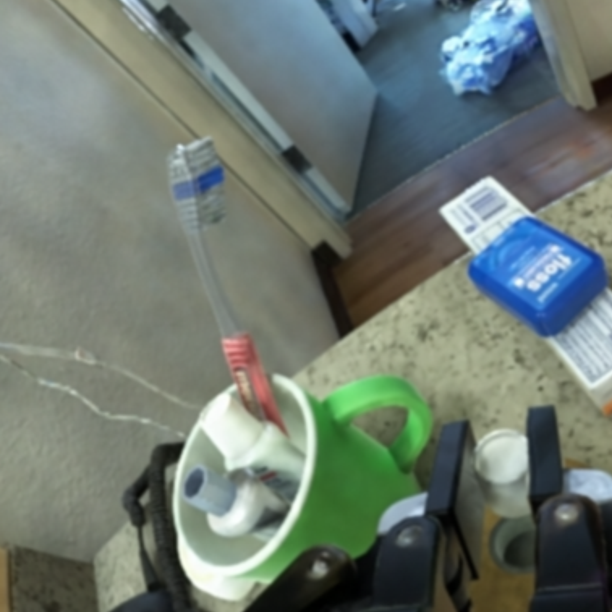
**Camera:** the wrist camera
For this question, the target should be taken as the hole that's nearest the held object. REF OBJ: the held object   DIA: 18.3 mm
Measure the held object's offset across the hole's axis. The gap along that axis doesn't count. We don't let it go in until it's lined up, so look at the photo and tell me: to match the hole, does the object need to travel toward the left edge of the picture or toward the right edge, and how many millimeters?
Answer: Toward the left edge, 2.9 mm

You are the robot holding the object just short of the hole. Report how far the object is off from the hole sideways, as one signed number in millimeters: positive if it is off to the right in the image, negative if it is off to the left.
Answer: +2.9 mm

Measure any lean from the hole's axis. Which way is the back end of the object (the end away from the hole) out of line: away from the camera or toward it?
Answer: Toward it

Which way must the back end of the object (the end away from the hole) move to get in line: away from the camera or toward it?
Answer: Away from the camera

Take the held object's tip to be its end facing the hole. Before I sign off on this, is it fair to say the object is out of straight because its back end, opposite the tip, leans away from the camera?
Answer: No
